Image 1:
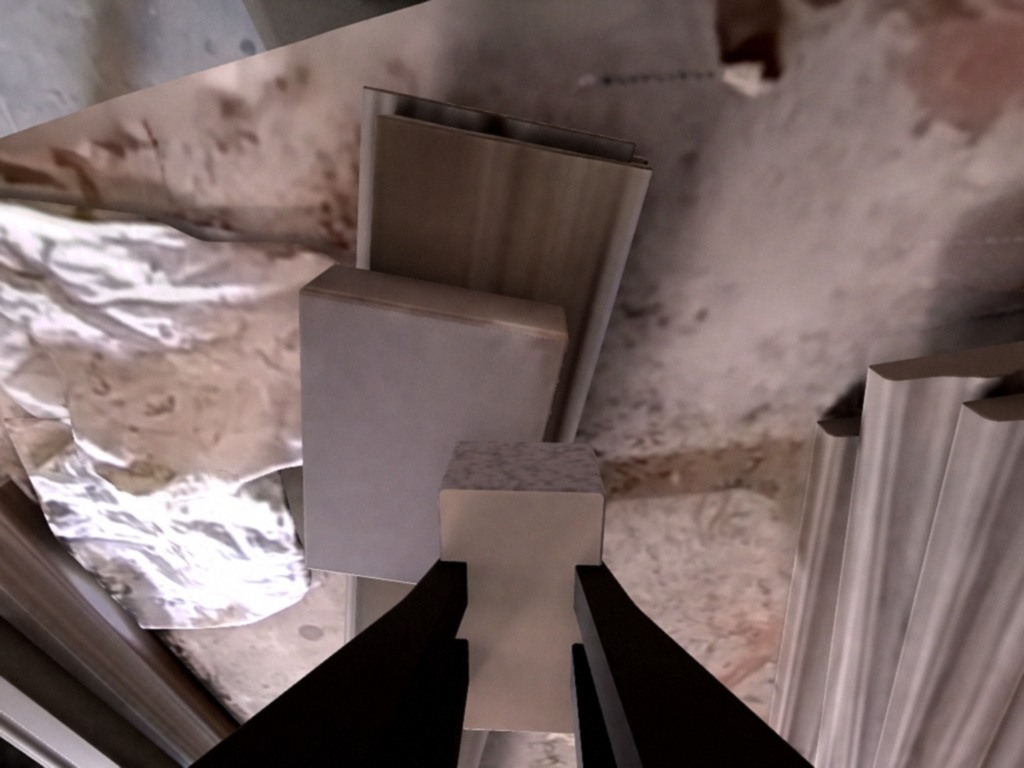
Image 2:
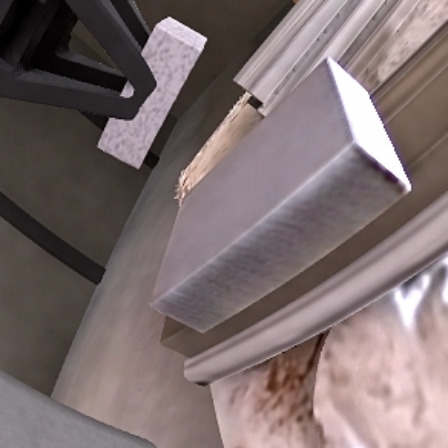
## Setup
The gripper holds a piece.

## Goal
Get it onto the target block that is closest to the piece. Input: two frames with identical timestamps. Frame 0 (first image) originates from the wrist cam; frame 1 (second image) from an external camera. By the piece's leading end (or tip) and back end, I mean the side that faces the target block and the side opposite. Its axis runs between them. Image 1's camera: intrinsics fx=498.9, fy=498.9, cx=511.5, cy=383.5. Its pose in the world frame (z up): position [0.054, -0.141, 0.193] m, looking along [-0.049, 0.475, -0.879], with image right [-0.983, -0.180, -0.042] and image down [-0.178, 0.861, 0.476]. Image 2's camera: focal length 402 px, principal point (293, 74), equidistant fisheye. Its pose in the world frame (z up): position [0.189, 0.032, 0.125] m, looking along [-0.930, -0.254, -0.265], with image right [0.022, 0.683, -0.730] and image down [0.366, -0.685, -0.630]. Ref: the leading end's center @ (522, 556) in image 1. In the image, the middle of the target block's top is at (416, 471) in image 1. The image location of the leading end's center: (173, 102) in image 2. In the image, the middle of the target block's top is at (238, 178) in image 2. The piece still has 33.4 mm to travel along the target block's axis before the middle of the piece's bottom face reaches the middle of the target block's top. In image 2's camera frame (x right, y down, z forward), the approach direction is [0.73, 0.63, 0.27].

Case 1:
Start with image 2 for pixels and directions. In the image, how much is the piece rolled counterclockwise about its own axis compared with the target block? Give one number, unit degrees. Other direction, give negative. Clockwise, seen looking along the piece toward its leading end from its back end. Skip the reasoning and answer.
+11
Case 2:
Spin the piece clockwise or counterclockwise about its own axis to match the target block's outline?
clockwise
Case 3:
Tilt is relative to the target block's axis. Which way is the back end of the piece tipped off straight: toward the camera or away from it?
The back end is tipped away from the camera.
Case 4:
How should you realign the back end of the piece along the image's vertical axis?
Tilt it up
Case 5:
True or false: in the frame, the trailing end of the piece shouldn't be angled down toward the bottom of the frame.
True
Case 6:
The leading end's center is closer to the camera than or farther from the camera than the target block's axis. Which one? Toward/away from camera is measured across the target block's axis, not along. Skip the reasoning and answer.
farther
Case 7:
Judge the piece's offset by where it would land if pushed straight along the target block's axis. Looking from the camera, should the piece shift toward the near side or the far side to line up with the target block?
Near side
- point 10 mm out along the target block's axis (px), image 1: (409, 494)
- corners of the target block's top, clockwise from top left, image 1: (295, 287), (571, 338), (502, 601), (303, 569)
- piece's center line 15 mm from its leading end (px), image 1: (520, 603)
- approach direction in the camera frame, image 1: [0.04, -0.48, 0.88]
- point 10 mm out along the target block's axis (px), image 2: (217, 163)
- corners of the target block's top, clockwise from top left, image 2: (181, 195), (327, 52), (355, 140), (146, 307)
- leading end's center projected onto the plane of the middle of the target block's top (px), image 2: (233, 148)
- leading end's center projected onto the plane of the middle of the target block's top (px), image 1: (524, 466)
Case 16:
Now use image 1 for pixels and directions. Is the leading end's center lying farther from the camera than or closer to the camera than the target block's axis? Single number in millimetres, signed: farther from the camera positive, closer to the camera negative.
-9
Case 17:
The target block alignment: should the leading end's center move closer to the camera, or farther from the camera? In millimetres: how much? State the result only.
9 mm farther
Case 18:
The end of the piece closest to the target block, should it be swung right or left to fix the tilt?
It should be swung left.
